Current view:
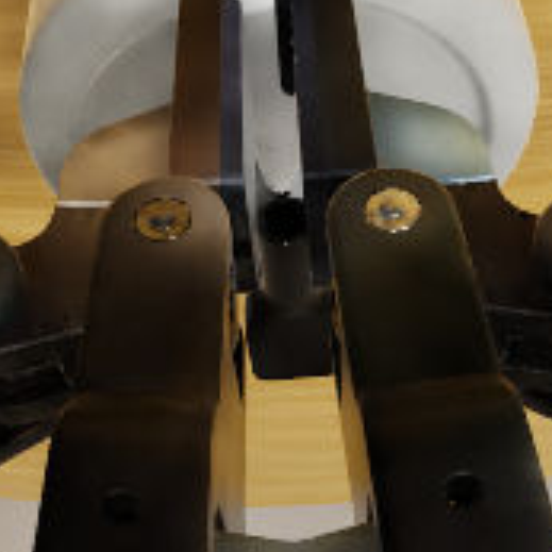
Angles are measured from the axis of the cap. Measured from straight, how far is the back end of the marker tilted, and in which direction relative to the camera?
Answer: 2°, toward the camera
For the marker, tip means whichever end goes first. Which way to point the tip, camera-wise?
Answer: Toward the camera.
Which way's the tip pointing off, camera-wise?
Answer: Away from the camera.
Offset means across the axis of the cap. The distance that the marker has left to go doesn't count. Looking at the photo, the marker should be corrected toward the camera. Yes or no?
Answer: Yes
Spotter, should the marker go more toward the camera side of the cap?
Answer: Yes
